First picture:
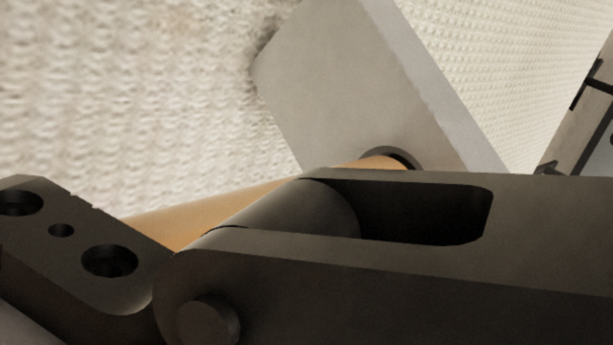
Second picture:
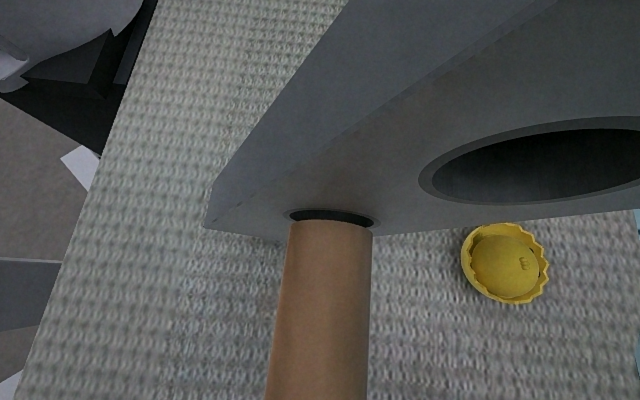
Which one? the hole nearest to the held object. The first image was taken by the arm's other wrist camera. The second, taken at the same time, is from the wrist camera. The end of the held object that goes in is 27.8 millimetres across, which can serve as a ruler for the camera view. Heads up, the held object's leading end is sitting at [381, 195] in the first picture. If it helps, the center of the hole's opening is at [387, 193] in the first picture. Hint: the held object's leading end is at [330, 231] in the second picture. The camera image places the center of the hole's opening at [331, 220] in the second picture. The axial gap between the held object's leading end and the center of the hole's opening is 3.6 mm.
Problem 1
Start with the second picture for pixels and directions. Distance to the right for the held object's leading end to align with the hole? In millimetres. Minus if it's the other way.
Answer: 0
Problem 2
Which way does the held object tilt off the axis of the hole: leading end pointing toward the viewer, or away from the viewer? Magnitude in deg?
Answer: 4 degrees away
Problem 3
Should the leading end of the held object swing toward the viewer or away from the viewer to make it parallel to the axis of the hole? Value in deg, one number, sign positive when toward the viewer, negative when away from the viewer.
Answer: 4
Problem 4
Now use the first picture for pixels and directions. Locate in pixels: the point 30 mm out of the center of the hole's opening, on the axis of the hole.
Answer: [334, 208]
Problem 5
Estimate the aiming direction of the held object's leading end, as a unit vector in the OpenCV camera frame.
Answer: [0.60, -0.15, 0.78]
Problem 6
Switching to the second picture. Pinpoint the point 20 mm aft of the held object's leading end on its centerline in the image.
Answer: [325, 293]
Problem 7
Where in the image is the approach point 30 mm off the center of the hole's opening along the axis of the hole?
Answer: [322, 315]
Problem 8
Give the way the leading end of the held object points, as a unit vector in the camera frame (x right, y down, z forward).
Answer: [0.10, -0.93, 0.34]
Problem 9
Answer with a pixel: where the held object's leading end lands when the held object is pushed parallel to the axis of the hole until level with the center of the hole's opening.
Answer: [331, 220]
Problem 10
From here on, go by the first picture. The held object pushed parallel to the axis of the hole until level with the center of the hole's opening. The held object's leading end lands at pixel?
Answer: [387, 193]
